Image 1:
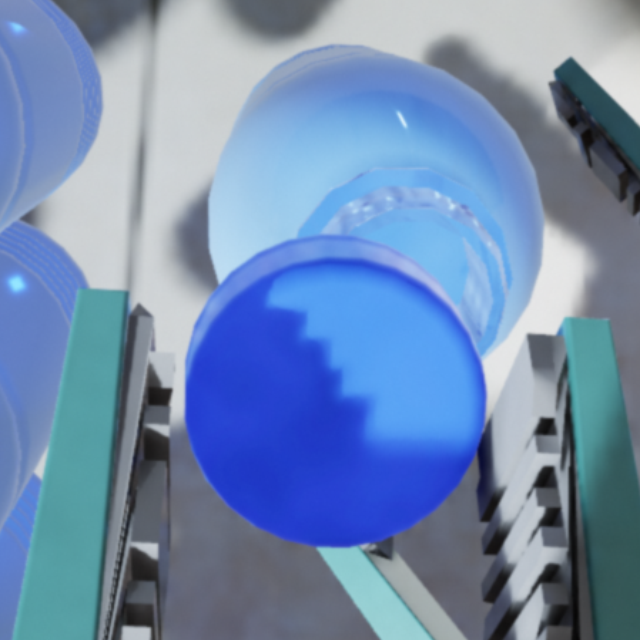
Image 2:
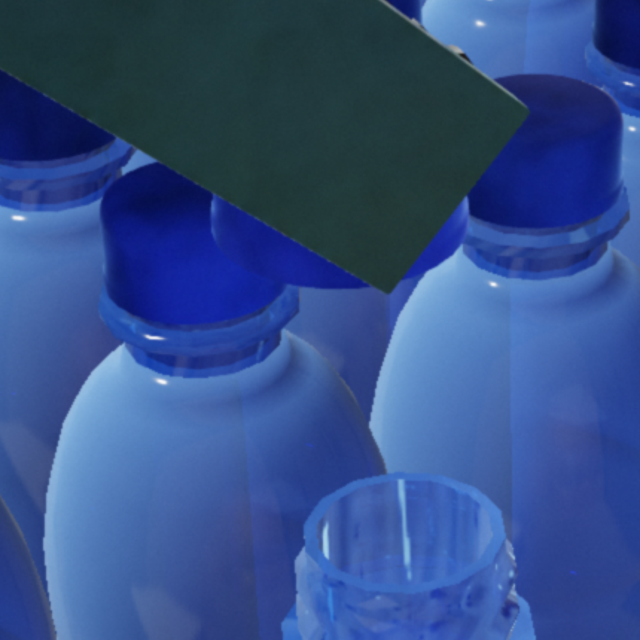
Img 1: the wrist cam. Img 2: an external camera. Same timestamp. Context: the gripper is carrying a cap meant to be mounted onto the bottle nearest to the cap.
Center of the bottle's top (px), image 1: (412, 300)
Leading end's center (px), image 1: (331, 375)
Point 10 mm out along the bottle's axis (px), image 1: (419, 317)
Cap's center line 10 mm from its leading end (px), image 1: (337, 401)
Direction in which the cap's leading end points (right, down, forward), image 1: [-0.15, -0.24, 0.96]
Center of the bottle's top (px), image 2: (404, 530)
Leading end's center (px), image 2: (340, 222)
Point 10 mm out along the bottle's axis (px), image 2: (402, 461)
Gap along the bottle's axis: 36.4 mm
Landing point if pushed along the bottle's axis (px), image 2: (354, 482)
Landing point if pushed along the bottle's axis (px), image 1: (320, 303)

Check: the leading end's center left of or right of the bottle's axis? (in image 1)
Left

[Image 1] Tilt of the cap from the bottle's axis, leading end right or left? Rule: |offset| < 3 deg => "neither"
neither

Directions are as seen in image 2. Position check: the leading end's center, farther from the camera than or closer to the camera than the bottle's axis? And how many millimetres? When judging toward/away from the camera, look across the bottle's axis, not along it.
10.2 mm farther

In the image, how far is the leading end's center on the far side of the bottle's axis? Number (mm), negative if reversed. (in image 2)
10.2

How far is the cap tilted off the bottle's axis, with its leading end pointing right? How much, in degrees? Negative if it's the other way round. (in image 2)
-1
